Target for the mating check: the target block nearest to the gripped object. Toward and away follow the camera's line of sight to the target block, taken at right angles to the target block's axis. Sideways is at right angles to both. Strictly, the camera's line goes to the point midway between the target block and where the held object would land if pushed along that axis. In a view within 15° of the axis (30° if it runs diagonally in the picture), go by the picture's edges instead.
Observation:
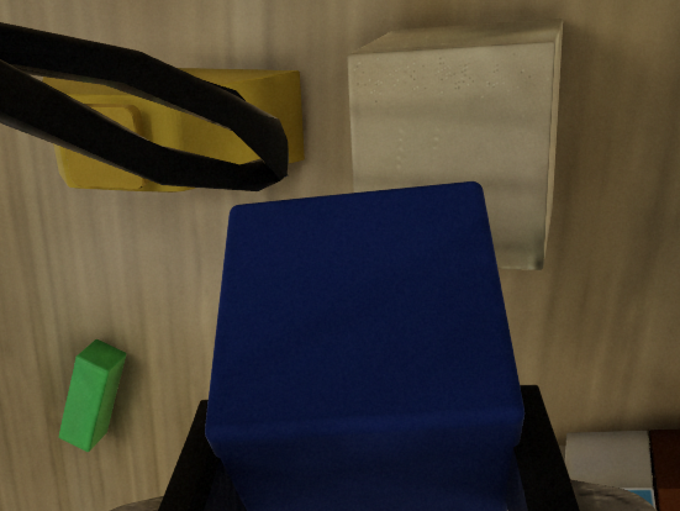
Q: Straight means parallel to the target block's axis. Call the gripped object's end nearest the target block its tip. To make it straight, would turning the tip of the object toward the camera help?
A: No

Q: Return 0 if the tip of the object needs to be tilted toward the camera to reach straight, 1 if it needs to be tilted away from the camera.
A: 1

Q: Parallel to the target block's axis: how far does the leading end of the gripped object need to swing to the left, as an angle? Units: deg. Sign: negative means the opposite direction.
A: -24

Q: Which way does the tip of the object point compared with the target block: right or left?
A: Left

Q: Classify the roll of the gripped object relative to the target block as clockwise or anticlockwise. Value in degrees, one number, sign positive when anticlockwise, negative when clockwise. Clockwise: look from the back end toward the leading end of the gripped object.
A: -1

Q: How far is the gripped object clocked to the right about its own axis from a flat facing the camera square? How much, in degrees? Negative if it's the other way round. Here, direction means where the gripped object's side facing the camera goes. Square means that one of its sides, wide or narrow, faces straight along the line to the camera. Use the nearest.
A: -4

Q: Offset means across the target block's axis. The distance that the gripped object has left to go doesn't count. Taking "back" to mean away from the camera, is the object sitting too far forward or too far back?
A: too far back

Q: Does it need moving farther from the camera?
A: No.

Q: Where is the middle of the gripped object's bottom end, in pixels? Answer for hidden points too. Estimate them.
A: (362, 267)

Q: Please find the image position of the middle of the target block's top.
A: (446, 165)

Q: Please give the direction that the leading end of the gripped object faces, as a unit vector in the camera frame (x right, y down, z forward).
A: [0.00, -0.76, 0.65]

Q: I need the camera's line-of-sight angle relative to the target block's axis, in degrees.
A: 20

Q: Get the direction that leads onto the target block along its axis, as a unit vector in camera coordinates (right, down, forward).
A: [0.28, -0.37, 0.89]

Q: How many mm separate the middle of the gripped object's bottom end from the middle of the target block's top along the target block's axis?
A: 46.4 mm

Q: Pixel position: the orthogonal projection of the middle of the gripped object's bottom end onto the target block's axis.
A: (413, 230)

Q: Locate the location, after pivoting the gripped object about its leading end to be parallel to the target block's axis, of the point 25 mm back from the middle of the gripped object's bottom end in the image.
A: (330, 321)

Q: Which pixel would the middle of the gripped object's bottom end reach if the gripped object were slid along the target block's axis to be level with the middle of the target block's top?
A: (404, 197)
